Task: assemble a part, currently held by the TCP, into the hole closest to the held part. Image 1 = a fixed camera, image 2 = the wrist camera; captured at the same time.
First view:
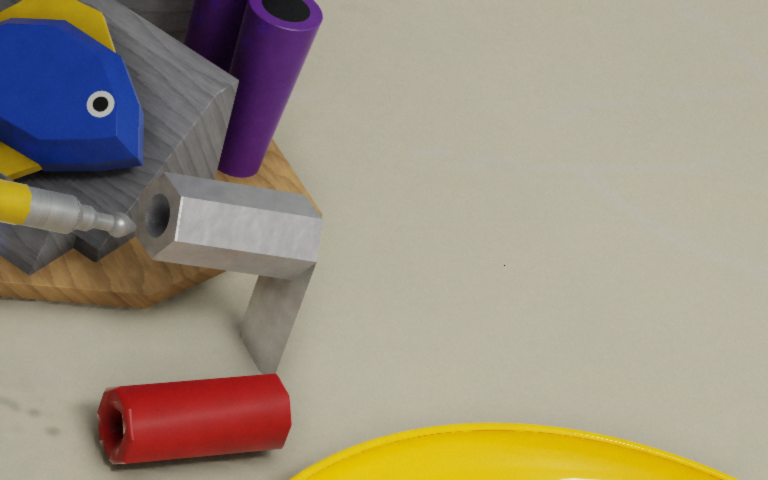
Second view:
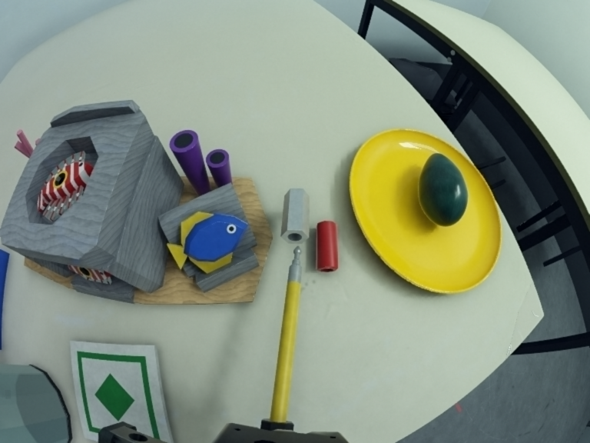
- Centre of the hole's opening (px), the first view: (157, 215)
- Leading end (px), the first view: (134, 228)
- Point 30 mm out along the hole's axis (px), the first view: (47, 198)
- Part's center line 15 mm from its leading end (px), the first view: (79, 216)
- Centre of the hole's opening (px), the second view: (294, 237)
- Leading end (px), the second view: (298, 246)
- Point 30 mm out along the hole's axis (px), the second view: (292, 274)
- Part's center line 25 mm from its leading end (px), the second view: (294, 277)
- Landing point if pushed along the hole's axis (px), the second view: (298, 239)
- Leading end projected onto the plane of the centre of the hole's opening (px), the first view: (157, 231)

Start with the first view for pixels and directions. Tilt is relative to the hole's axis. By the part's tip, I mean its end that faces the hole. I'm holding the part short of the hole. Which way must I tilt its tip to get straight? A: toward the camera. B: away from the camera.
B

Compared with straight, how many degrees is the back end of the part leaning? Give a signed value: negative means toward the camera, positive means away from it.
+2°

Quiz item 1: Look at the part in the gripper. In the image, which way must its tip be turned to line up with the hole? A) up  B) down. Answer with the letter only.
A

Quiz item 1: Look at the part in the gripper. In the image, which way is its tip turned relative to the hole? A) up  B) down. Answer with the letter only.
B

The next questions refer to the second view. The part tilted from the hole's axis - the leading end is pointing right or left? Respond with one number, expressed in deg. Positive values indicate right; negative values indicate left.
3

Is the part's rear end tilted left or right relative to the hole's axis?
Left
